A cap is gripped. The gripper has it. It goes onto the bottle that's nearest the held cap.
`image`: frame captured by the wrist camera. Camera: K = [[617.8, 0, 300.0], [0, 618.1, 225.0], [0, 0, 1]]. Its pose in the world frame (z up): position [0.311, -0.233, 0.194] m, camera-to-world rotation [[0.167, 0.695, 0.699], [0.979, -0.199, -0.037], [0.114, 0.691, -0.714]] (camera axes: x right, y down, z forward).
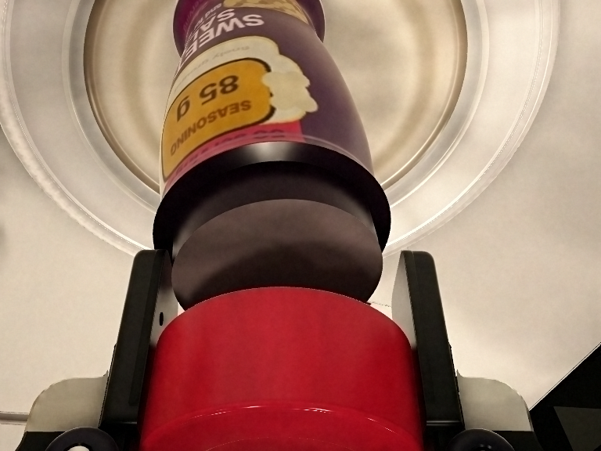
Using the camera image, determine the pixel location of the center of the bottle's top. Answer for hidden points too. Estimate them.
(278, 278)

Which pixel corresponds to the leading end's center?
(284, 362)

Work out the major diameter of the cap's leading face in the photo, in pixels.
255

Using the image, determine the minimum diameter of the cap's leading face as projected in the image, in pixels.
134

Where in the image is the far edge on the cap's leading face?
(291, 420)

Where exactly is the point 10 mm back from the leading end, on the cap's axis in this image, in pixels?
(283, 410)

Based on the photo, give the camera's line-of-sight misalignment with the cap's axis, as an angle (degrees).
59

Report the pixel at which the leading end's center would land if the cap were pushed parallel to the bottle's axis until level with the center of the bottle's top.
(278, 311)

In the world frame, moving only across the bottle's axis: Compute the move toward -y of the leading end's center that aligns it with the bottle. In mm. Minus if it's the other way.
-2.1

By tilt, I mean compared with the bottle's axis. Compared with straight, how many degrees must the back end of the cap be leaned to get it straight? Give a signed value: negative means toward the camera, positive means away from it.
-3°

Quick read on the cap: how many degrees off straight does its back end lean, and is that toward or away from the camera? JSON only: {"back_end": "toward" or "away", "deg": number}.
{"back_end": "away", "deg": 3}

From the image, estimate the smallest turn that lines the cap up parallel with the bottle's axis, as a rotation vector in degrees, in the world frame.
[-7, -2, 0]

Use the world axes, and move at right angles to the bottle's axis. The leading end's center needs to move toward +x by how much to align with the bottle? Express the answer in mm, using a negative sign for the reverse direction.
-10.1

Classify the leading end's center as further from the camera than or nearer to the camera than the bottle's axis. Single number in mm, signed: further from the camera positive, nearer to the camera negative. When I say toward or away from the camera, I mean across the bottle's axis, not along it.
+10.3

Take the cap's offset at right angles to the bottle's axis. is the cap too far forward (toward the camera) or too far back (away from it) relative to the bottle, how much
too far back, 10.3 mm

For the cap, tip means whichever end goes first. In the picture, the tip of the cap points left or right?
right

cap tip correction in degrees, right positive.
-7

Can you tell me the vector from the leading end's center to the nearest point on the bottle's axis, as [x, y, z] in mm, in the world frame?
[-10.1, 2.1, 0.0]
